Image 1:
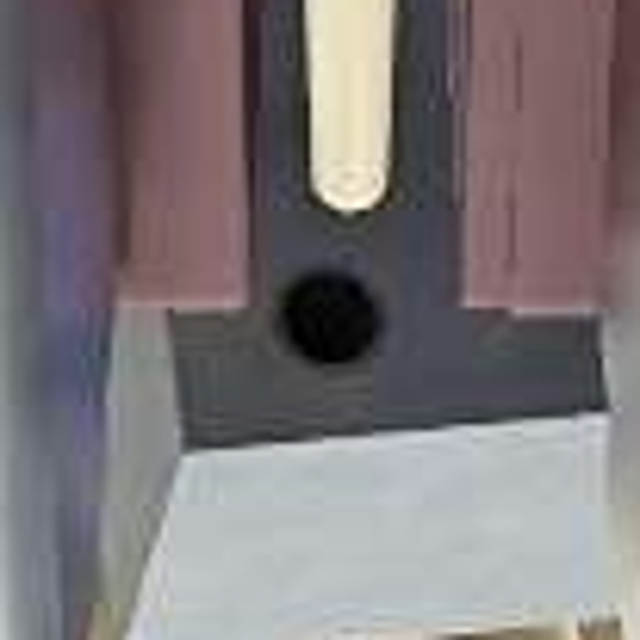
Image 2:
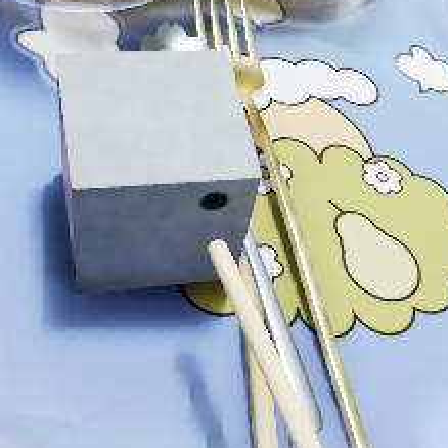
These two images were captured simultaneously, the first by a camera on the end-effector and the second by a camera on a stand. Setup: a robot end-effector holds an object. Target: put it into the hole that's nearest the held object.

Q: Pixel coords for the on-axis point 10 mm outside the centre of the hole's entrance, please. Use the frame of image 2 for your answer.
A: x=221, y=230
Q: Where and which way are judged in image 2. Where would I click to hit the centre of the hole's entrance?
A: x=214, y=201
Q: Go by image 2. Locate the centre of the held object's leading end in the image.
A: x=215, y=244
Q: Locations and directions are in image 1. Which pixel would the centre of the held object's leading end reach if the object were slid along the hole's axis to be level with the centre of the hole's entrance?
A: x=327, y=240
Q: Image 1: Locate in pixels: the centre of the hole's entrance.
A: x=330, y=318
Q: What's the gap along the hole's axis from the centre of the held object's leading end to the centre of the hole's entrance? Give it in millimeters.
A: 10.2 mm
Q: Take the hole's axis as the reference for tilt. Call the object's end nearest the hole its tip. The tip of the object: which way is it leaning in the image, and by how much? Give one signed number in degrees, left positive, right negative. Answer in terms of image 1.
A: -8°
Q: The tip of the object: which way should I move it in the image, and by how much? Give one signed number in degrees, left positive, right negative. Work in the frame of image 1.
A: 8°
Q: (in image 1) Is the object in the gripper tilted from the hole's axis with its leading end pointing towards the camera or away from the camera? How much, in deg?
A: Away, 6°
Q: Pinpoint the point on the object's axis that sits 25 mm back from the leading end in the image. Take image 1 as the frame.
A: x=350, y=26
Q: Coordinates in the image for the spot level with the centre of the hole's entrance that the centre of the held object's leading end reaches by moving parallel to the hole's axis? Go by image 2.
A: x=208, y=215
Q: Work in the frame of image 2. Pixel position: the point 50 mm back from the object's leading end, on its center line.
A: x=288, y=403
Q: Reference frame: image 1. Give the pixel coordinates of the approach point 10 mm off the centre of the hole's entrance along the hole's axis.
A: x=352, y=260
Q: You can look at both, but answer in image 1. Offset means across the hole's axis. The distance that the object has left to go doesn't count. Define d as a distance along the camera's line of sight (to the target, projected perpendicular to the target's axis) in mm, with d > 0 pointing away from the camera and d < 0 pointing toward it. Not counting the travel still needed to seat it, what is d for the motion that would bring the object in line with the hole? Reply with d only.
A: -5.8
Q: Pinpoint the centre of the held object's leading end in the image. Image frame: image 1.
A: x=349, y=179
